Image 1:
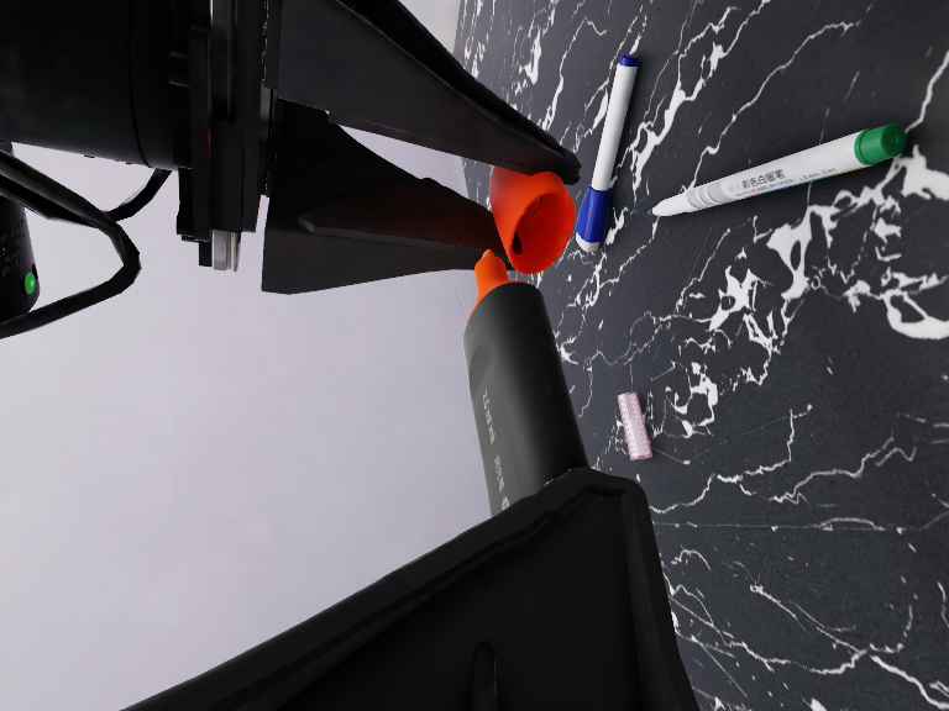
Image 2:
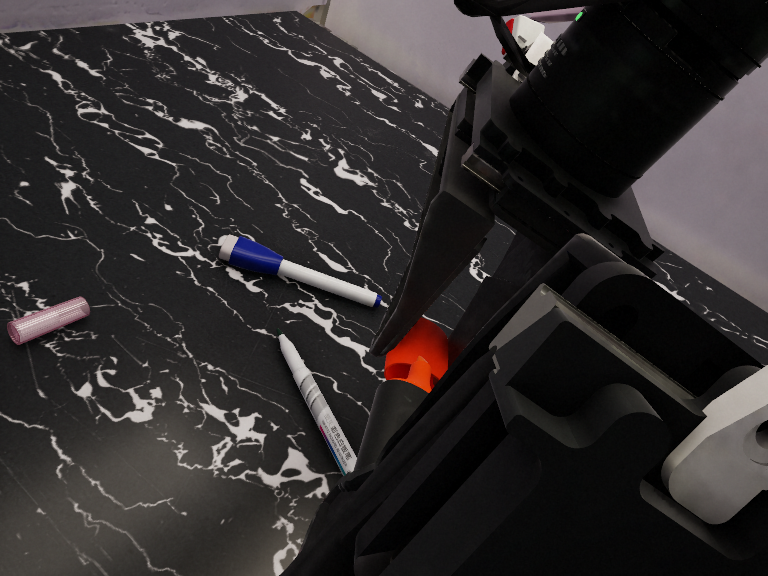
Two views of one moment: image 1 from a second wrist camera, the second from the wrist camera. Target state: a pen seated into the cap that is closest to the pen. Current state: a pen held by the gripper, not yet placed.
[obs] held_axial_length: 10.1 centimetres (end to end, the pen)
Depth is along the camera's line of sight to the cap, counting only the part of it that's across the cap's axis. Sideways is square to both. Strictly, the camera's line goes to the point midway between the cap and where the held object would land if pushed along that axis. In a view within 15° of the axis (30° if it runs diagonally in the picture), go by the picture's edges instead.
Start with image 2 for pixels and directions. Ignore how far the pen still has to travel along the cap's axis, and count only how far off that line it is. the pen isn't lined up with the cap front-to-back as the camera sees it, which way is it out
forward, toward the camera
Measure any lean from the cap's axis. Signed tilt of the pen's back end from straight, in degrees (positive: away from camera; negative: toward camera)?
-5°
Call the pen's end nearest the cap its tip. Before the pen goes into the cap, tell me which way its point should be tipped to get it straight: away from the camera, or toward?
Toward
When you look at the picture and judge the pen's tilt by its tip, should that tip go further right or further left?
The tip should go further left.
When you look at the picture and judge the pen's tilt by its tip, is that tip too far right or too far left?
The tip is too far right.
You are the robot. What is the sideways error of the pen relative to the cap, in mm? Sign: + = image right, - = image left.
+1.8 mm
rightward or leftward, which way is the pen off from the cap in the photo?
rightward
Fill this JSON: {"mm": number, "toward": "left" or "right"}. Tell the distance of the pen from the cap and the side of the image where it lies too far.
{"mm": 1.8, "toward": "right"}
